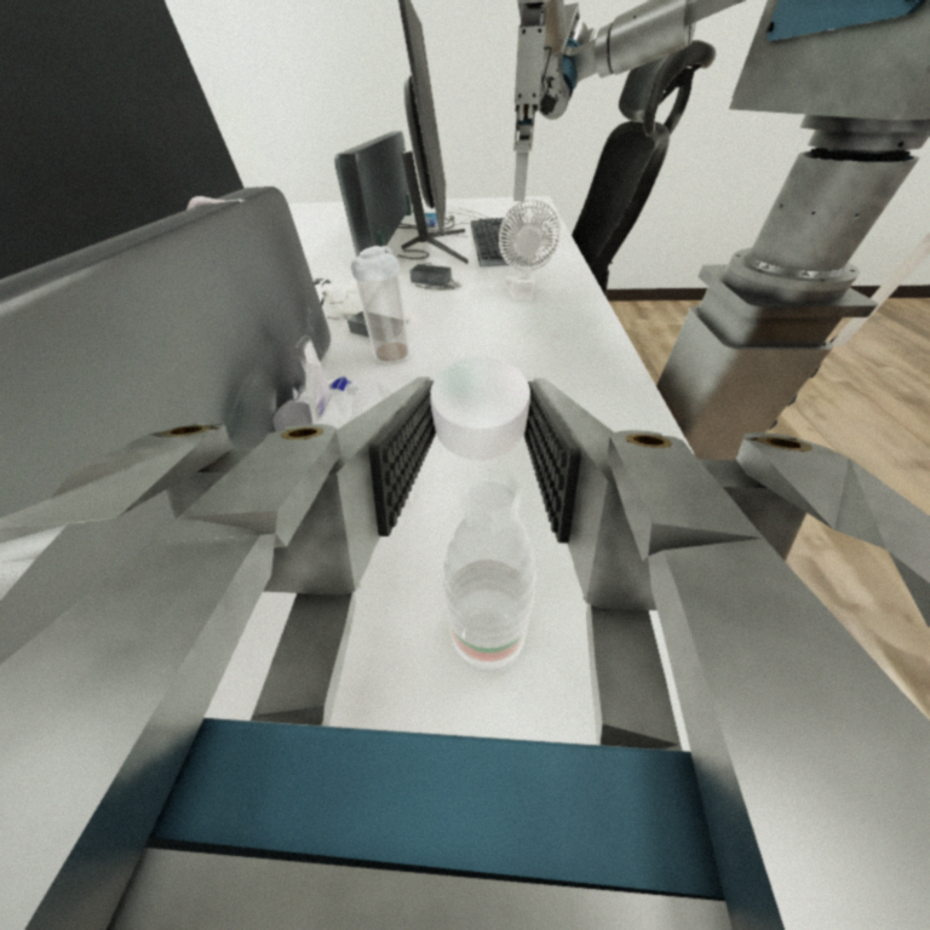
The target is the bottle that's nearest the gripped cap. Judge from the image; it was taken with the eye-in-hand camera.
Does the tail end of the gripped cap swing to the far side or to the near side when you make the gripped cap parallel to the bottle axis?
far side
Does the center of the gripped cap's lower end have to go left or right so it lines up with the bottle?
right
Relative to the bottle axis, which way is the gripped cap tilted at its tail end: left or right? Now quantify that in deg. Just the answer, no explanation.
0°
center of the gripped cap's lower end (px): x=479, y=425
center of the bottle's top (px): x=490, y=488
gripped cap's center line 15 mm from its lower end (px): x=480, y=397
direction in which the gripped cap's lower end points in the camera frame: [0.03, 0.54, 0.84]
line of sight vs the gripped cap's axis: 39°
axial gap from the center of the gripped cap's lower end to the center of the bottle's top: 36.6 mm
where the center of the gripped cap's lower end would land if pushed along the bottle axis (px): x=479, y=488
